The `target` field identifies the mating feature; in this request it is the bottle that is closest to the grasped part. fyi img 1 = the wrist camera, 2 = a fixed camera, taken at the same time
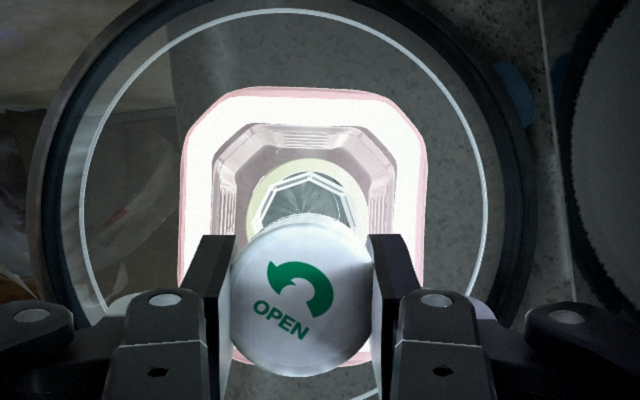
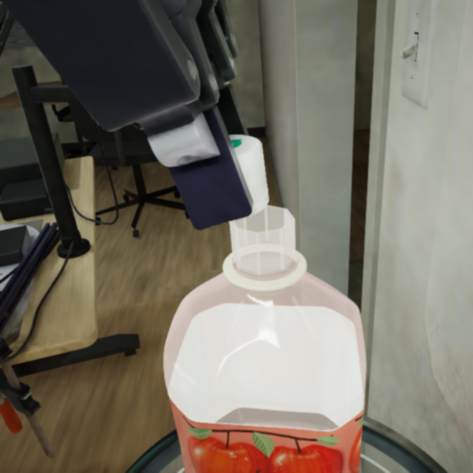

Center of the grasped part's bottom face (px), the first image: (304, 284)
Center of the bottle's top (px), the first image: (306, 226)
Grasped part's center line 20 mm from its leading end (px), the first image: (304, 299)
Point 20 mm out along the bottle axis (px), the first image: (307, 229)
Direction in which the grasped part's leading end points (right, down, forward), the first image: [-0.02, -0.03, 1.00]
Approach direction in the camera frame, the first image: [-0.03, 0.01, 1.00]
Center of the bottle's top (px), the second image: (261, 218)
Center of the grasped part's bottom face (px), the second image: (227, 204)
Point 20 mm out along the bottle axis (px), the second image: (258, 169)
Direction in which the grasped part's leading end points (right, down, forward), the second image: [0.11, 0.88, 0.46]
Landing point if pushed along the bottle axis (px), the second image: (229, 218)
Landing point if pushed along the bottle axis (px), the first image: (304, 282)
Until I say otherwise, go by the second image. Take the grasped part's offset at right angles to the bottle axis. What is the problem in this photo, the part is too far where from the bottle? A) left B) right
A
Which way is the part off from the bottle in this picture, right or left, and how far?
Left, 12.6 mm
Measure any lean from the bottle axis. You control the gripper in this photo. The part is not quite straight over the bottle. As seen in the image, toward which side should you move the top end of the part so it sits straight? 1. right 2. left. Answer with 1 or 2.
1
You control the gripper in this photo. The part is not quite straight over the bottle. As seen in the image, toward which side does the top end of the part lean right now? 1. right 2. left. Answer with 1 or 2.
2
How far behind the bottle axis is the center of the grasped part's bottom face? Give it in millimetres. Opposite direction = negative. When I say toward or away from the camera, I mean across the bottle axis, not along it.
2.1
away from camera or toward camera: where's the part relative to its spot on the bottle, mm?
away from camera, 2.1 mm
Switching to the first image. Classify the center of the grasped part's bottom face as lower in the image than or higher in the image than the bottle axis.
Lower
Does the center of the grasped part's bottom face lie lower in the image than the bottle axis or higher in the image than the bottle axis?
Lower
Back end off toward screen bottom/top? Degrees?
Toward screen bottom, 2°
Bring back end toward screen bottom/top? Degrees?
Toward screen top, 2°
